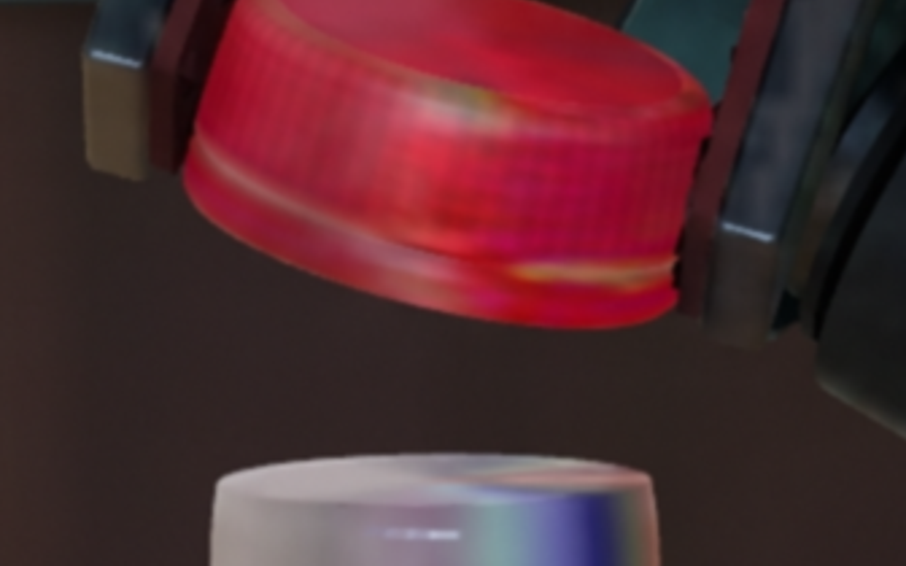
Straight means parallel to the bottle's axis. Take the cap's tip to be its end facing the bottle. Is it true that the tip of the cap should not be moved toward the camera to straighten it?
No
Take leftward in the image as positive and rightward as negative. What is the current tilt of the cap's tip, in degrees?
14°
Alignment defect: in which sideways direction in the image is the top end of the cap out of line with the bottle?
Right
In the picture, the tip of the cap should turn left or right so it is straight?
right
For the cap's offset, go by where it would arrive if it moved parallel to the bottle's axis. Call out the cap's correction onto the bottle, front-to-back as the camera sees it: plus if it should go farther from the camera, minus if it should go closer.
+5.0 mm
